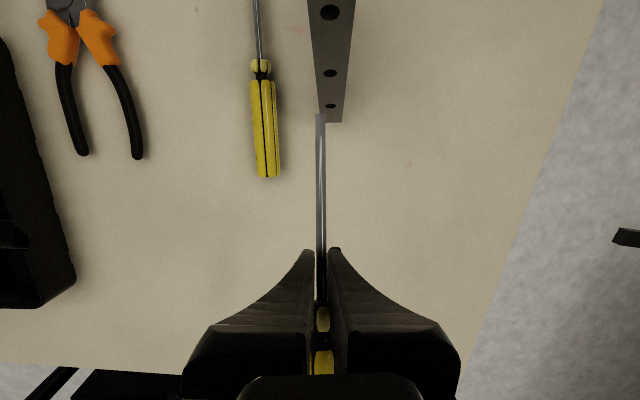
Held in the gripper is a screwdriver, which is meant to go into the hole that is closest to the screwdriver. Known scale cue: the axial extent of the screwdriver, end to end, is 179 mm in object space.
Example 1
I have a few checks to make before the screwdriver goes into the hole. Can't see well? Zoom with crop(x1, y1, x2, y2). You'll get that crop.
crop(230, 30, 390, 190)
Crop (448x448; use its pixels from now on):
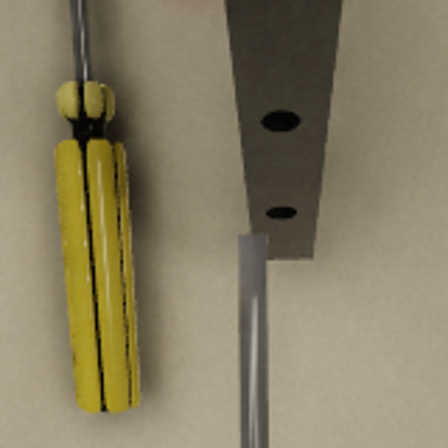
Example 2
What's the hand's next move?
Shift the screwdriver 5.1 mm right and 5.1 mm toward the camera. Then guide it straight in.
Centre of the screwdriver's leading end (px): (252, 235)
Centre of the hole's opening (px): (280, 121)
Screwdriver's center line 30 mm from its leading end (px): (254, 406)
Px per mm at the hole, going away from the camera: 3.3
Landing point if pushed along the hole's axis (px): (251, 138)
